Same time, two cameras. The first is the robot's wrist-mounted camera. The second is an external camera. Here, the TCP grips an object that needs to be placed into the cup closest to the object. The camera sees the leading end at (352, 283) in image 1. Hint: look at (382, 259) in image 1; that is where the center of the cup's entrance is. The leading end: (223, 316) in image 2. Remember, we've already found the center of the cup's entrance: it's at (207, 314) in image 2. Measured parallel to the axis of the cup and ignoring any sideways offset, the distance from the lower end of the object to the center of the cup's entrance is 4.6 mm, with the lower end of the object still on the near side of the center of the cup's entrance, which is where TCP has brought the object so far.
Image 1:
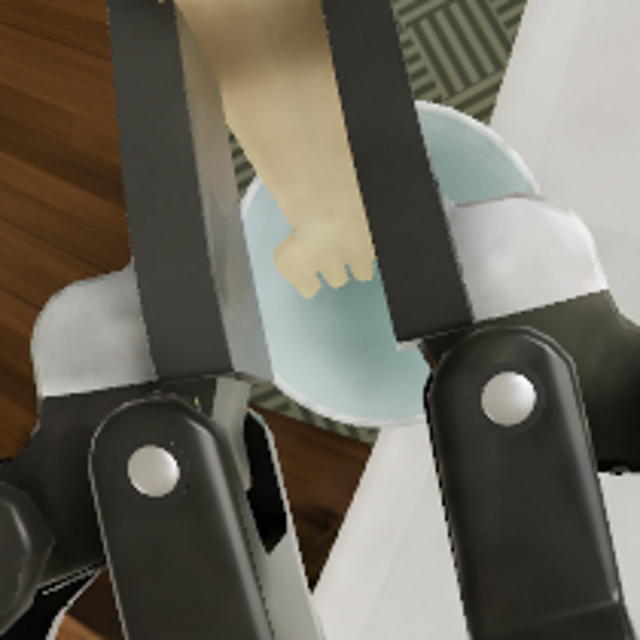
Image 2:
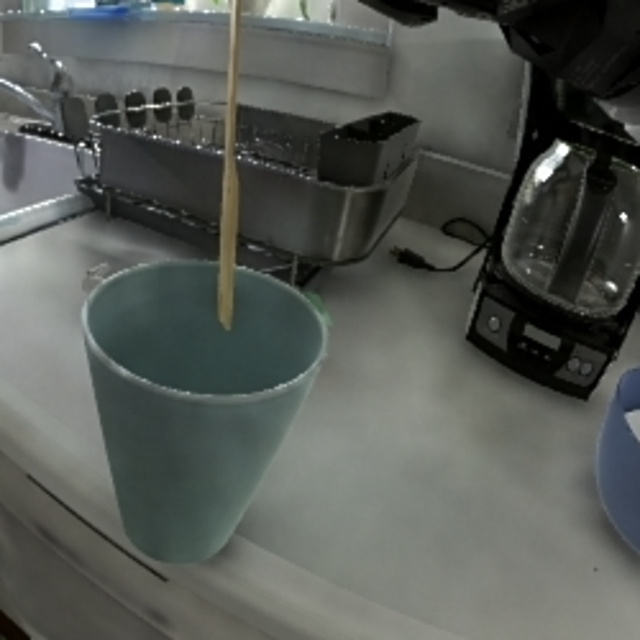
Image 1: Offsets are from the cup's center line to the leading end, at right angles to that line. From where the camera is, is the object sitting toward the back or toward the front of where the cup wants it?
back
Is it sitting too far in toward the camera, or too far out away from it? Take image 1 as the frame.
Too far out away from it
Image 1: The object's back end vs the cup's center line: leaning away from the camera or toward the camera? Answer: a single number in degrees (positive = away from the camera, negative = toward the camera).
-9
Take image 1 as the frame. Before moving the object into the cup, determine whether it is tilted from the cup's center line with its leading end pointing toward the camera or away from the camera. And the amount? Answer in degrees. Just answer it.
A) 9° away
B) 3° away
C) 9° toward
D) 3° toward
A
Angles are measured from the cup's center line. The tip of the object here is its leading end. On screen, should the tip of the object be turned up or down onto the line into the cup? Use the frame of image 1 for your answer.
up
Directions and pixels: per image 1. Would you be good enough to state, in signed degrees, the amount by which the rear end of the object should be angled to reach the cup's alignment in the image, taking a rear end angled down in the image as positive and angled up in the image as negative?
+10°
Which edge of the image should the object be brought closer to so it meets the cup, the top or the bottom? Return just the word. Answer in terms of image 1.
top
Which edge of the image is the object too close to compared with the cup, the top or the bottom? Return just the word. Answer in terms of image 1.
bottom
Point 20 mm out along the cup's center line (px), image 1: (361, 249)
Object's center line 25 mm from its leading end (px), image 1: (344, 262)
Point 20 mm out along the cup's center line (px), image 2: (213, 264)
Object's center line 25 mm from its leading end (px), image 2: (228, 243)
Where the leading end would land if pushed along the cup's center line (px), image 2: (221, 328)
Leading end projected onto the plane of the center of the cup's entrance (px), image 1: (357, 284)
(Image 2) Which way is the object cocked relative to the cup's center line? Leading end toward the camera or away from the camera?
Toward
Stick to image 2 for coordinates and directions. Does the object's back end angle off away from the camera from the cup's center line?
Yes
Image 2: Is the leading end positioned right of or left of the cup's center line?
Right
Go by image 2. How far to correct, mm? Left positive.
5.5 mm
